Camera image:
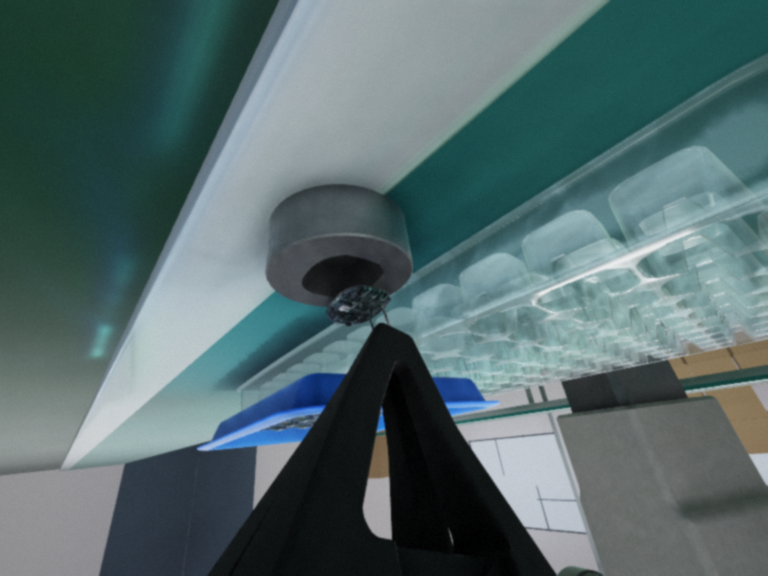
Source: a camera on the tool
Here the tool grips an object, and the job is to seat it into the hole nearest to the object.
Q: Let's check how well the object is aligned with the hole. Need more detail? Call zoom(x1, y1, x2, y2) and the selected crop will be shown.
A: zoom(270, 200, 450, 380)
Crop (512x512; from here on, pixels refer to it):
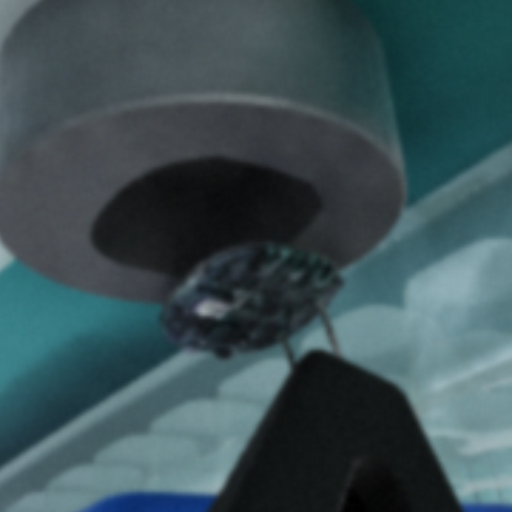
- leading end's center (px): (249, 299)
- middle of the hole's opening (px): (204, 223)
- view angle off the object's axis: 58°
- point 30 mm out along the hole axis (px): (221, 495)
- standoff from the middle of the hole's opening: 2 mm
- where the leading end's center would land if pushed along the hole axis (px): (248, 285)
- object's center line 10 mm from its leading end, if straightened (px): (255, 373)

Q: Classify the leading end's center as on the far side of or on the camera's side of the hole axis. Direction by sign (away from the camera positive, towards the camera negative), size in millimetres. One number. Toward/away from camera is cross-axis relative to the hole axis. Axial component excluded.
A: 17

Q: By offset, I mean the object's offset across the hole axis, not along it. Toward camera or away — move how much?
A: 17 mm toward the camera.

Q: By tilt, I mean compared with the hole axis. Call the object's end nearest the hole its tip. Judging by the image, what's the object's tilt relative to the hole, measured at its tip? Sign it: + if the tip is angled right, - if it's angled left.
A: -5°

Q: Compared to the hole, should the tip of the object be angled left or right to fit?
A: Right.

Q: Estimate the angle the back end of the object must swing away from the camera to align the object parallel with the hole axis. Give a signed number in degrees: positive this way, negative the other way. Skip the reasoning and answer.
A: 8
